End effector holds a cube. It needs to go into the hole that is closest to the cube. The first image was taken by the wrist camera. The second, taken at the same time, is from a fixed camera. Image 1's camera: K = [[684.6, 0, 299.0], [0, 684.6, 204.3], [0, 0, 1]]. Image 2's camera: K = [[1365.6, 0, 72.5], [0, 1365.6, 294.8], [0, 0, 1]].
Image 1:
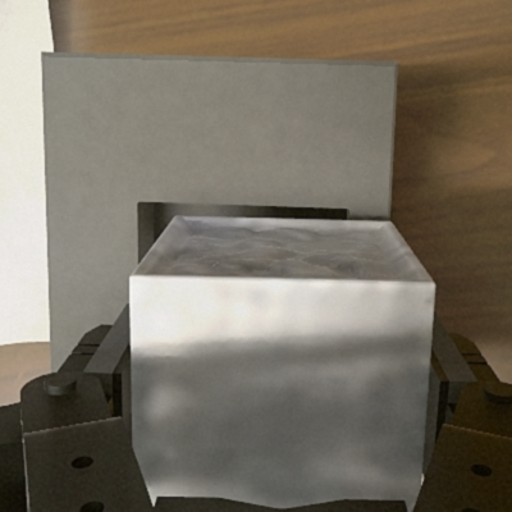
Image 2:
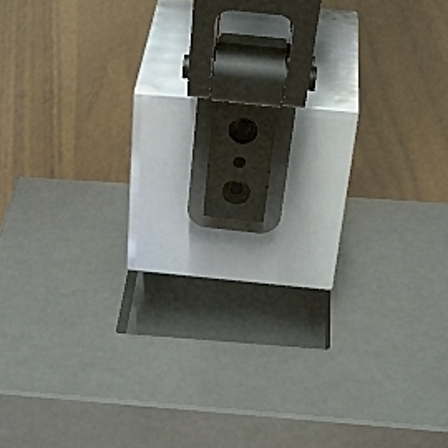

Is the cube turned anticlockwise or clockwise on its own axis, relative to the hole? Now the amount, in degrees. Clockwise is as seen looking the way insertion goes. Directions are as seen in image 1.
0°
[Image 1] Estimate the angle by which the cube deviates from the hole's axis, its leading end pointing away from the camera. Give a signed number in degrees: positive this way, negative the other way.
-1
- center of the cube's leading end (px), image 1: [281, 316]
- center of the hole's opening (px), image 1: [241, 303]
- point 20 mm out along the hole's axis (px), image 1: [231, 328]
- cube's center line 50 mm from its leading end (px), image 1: [279, 413]
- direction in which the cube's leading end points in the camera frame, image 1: [-0.02, -0.19, 0.98]
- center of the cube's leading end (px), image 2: [235, 222]
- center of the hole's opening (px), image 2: [229, 272]
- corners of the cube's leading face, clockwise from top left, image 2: [150, 162], [333, 178], [332, 291], [126, 270]
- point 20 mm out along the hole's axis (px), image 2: [232, 210]
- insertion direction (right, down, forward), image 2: [0.03, 0.77, 0.64]
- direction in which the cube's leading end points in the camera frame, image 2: [-0.01, 0.80, 0.59]
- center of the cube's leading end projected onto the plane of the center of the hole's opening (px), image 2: [233, 246]
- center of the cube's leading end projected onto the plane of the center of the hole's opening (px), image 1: [282, 306]
